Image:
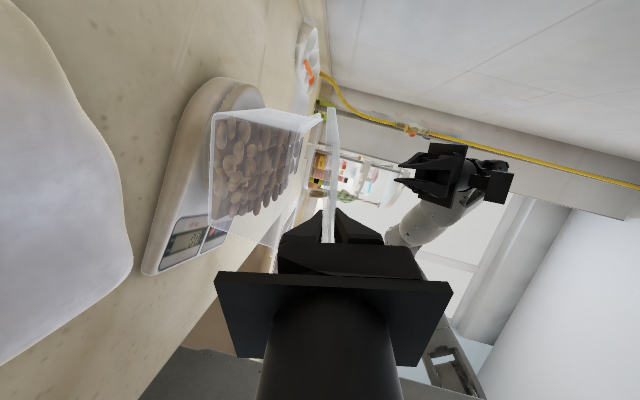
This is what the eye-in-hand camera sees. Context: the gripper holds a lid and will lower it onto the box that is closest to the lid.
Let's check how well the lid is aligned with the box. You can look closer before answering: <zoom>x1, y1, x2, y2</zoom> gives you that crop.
<zoom>170, 30, 460, 320</zoom>
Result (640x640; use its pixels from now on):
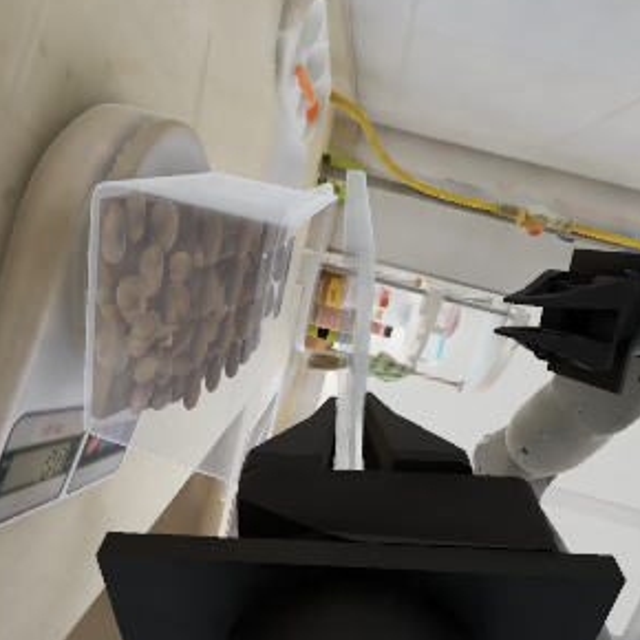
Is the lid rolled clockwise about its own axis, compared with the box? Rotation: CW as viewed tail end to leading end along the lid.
No
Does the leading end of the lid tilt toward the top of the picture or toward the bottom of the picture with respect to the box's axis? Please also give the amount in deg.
13° down
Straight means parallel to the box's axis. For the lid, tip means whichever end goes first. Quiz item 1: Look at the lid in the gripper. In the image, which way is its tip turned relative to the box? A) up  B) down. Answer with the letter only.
B
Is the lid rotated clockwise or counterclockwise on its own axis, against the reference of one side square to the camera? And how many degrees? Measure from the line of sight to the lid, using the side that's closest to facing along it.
26° counterclockwise
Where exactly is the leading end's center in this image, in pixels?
[340, 325]
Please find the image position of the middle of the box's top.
[296, 319]
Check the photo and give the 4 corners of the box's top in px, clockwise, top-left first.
[291, 224], [338, 193], [298, 364], [236, 500]
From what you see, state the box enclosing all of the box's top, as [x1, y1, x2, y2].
[236, 193, 338, 500]
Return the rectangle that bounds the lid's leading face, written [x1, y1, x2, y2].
[332, 166, 347, 538]
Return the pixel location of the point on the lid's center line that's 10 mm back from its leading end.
[360, 326]
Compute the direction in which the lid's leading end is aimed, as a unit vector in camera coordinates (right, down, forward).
[-1.00, -0.04, 0.02]
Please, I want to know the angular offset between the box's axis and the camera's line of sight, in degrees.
84
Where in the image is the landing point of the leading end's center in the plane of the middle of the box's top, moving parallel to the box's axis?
[295, 313]
